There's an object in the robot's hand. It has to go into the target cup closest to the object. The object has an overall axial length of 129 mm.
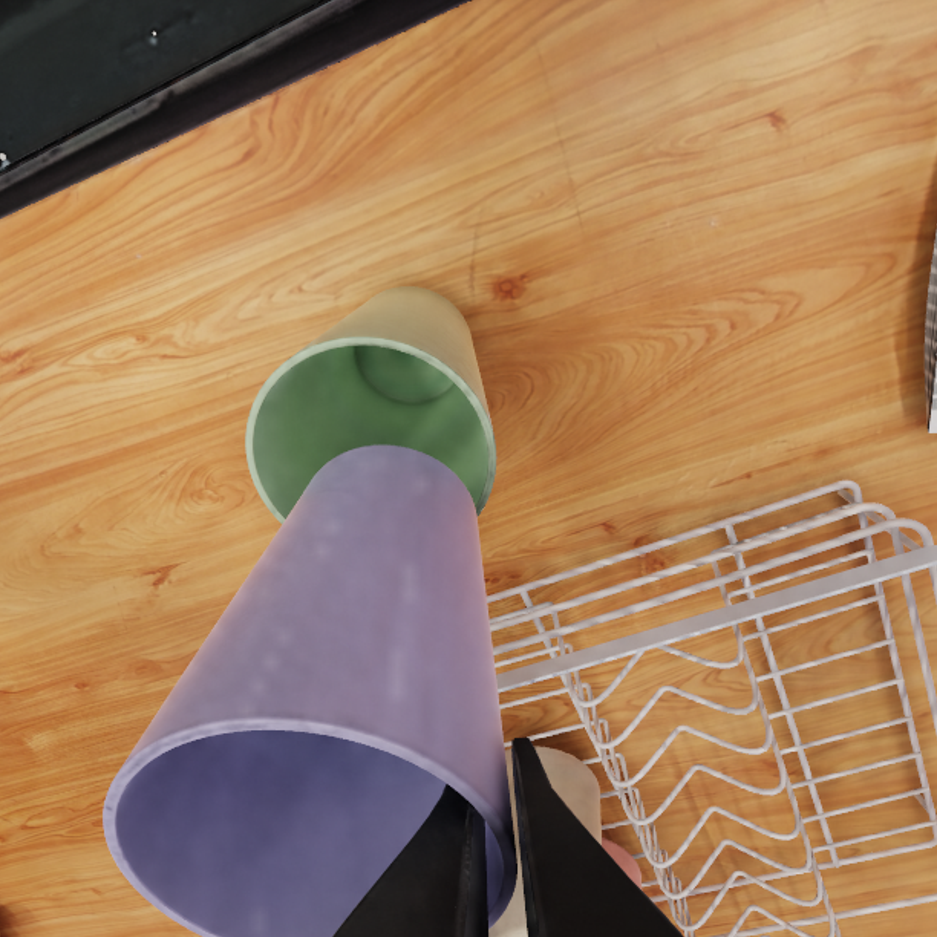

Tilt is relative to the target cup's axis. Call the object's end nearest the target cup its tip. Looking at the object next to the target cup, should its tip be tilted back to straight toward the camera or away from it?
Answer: Its tip should be tilted back away from the camera.

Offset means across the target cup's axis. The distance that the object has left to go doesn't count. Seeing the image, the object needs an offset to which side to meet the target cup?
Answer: The left

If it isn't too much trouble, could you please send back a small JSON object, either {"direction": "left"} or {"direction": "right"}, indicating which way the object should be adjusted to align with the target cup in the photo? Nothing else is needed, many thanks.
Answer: {"direction": "left"}

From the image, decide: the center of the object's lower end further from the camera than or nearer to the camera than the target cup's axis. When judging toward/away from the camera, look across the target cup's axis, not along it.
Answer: further

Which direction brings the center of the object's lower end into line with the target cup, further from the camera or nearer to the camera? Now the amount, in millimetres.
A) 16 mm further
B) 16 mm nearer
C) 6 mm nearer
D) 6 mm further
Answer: B
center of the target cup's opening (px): [369, 459]
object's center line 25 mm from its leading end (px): [380, 561]
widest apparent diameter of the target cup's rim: 237 px
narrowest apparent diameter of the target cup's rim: 209 px
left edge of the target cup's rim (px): [254, 423]
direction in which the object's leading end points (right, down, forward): [0.07, -0.53, 0.84]
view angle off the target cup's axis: 27 deg
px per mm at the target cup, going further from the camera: 2.5
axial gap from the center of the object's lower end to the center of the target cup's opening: 8 mm
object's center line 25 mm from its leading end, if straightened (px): [380, 556]
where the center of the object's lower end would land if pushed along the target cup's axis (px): [393, 506]
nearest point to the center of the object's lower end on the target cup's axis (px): [366, 469]
